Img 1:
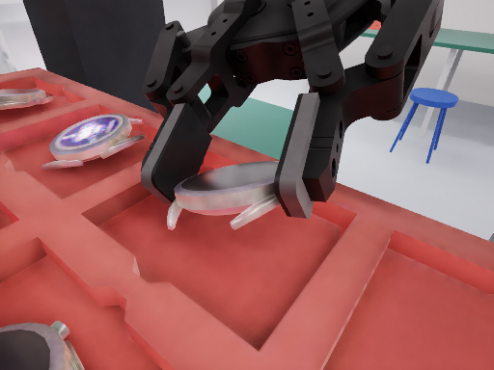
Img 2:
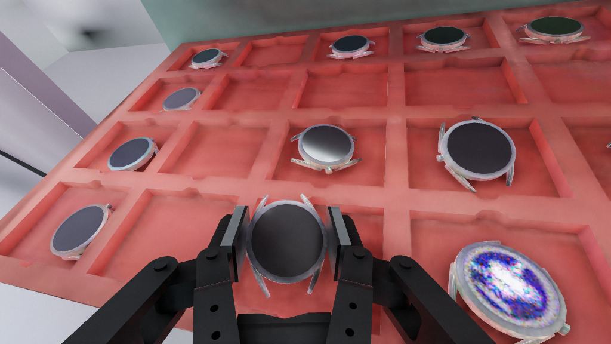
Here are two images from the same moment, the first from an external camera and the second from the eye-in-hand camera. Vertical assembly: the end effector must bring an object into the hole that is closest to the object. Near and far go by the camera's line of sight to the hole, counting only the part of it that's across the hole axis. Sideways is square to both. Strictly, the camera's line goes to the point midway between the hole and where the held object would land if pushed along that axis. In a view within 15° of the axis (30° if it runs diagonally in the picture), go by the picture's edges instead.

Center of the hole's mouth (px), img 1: (220, 214)
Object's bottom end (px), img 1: (239, 200)
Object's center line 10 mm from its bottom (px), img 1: (235, 175)
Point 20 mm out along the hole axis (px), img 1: (219, 174)
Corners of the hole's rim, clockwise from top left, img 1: (68, 219), (207, 145), (361, 209), (248, 367)
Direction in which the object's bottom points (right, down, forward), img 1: [0.17, 0.95, 0.24]
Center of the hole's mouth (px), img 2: (306, 251)
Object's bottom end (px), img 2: (286, 241)
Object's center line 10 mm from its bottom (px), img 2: (287, 238)
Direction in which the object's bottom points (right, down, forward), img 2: [-0.15, 0.42, 0.89]
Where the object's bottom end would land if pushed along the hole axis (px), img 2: (290, 250)
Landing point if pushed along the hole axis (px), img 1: (239, 223)
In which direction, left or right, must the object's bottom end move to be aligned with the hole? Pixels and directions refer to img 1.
Left
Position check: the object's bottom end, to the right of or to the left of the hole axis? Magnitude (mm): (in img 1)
Right, 7.7 mm
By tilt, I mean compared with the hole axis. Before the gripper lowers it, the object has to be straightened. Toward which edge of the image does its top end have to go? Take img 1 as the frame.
Right
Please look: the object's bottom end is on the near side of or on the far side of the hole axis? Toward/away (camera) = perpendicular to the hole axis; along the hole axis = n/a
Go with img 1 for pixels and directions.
Near side
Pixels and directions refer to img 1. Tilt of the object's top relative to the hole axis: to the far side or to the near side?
Far side
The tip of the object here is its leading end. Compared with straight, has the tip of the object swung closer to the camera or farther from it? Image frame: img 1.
closer
